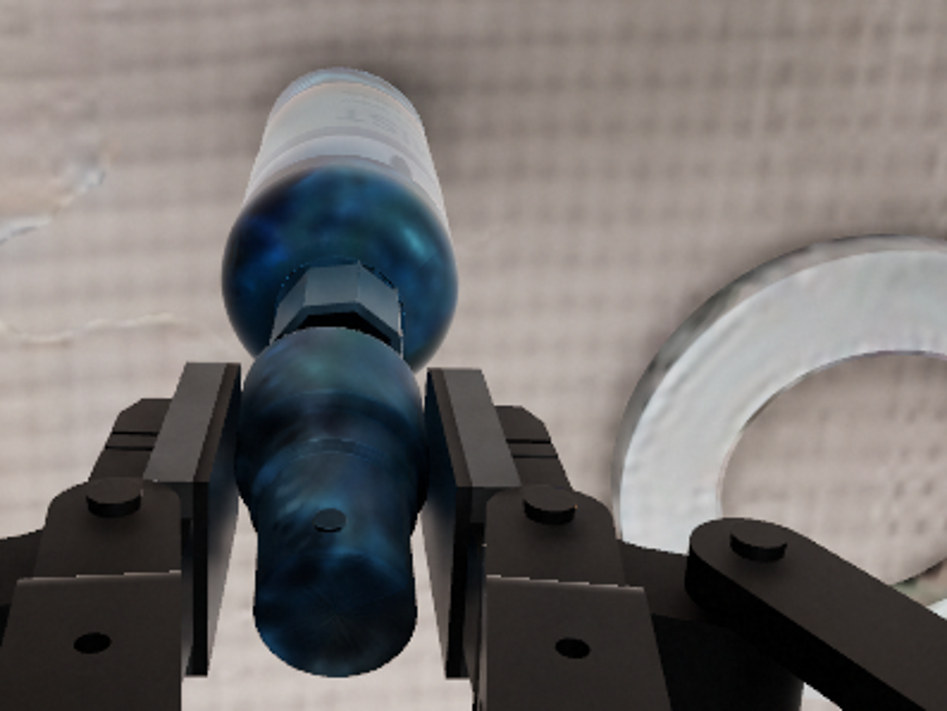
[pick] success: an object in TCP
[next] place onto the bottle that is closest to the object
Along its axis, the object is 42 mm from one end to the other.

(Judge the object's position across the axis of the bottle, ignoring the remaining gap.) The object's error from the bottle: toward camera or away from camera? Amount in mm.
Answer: Away from camera, 4.6 mm.
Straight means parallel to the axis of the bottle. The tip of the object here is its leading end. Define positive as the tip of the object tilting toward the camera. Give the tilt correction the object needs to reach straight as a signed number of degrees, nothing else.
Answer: -8
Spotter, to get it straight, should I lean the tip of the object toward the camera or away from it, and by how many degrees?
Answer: Away from the camera, 8°
